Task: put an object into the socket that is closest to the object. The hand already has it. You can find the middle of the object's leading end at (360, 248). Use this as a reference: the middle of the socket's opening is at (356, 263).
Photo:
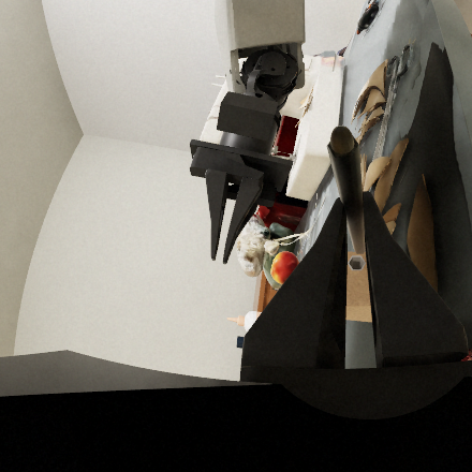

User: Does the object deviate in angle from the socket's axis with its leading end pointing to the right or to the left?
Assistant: Right
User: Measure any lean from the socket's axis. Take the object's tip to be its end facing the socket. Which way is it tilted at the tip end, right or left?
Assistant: right
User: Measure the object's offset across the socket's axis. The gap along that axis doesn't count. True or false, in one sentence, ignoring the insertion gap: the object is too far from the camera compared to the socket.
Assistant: False, it is not too far from the camera.
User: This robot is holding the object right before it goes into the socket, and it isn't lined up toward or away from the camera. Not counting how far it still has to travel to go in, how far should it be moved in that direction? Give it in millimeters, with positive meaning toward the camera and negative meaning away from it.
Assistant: -3.5 mm
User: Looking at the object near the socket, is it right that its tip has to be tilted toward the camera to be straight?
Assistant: Yes
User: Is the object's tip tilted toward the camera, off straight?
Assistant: No.
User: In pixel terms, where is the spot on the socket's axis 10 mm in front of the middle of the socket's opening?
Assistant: (356, 257)
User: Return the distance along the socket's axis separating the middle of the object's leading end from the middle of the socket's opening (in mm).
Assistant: 28.8
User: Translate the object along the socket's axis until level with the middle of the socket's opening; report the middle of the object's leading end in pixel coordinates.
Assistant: (359, 267)
